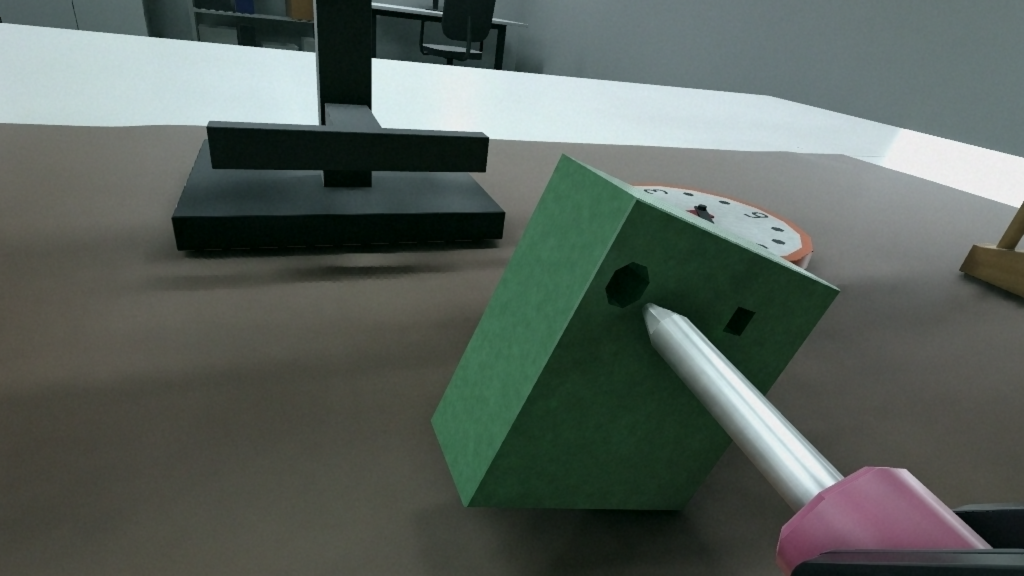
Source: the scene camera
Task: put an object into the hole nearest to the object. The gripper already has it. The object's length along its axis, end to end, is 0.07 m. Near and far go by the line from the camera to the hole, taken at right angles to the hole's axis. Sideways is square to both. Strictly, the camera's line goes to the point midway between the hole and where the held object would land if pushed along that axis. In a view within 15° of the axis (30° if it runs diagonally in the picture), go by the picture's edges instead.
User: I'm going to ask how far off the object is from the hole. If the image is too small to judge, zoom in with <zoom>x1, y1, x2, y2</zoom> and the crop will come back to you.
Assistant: <zoom>540, 200, 740, 400</zoom>
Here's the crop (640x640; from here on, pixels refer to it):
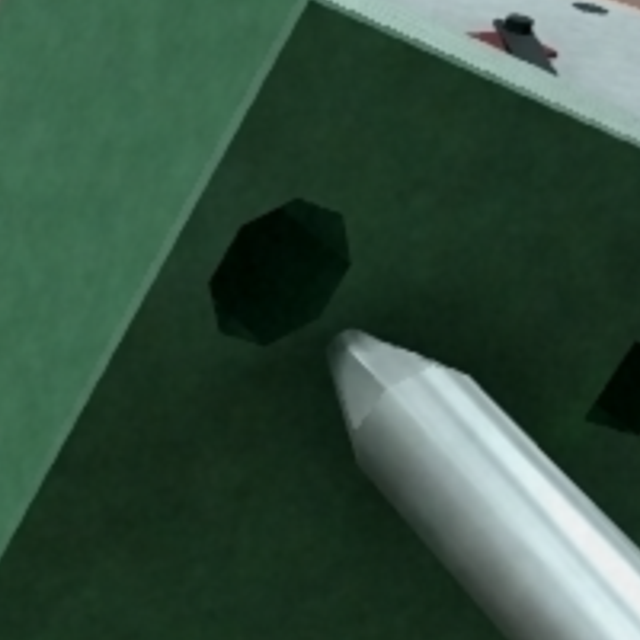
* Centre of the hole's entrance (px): (281, 273)
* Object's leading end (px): (341, 343)
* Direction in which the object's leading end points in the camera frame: [-0.37, -0.57, 0.73]
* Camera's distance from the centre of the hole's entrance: 9.8 cm
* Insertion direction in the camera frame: [-0.38, -0.47, 0.80]
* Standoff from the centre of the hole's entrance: 1.2 mm
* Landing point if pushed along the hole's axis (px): (329, 333)
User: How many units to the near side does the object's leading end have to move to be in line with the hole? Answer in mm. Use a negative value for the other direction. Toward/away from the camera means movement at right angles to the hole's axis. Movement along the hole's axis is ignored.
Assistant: +6.2
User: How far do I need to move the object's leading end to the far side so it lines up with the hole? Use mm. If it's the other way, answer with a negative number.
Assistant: -6.2
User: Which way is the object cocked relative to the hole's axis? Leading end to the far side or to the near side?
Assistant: Near side
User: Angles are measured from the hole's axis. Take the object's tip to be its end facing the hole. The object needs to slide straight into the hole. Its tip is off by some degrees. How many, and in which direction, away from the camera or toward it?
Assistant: 4 degrees, toward the camera.
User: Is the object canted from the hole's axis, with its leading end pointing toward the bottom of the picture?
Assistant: No
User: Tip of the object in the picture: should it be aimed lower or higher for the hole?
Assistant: lower
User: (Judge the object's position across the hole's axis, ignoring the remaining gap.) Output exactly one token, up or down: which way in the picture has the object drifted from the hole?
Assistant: down
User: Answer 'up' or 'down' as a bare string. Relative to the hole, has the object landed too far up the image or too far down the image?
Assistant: down
